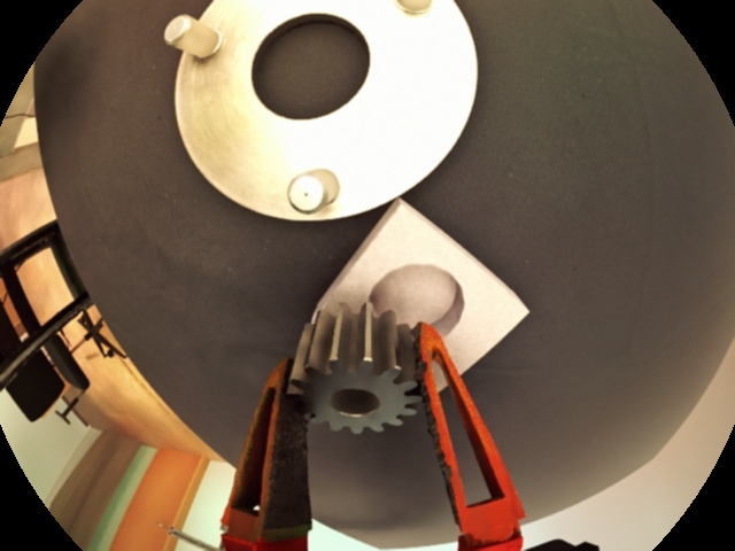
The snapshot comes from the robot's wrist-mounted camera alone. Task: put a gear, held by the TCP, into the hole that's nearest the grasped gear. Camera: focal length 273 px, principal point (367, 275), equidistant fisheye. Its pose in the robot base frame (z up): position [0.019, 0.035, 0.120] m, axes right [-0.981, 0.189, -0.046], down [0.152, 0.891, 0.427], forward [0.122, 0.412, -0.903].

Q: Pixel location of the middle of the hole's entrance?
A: (416, 309)
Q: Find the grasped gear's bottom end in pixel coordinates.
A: (357, 346)
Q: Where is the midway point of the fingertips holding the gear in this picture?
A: (356, 361)
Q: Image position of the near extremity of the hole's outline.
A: (416, 263)
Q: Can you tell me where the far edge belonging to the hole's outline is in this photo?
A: (415, 347)
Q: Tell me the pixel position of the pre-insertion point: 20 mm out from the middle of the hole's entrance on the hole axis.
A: (422, 337)
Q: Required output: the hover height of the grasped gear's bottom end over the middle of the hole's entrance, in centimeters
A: 2.2 cm
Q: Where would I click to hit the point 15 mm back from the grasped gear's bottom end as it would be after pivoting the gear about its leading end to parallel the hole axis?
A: (354, 375)
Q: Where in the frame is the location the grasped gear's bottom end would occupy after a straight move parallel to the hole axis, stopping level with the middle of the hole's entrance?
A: (361, 314)
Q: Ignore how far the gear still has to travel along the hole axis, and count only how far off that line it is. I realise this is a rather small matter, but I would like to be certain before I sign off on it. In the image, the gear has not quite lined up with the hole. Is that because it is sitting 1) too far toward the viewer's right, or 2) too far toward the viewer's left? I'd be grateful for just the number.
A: 2
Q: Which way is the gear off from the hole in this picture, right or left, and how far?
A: Left, 24 mm
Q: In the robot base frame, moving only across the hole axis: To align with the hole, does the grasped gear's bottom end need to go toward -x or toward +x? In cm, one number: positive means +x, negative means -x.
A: -2.4
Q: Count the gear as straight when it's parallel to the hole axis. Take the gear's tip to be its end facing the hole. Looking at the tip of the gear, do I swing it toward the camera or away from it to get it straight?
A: Away
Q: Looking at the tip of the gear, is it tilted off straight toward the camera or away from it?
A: Toward
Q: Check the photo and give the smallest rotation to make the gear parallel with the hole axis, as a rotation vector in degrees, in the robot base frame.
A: [5, 1, 0]
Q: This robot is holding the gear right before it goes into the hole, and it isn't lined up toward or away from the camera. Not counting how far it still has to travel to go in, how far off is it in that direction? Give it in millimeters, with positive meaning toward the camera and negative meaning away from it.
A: -2 mm
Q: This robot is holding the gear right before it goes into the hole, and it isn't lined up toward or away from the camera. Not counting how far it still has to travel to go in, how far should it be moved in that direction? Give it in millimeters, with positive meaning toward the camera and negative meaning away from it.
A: +2 mm
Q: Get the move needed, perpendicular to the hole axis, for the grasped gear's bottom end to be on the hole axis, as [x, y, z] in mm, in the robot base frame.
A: [-24.2, 1.3, 0.0]
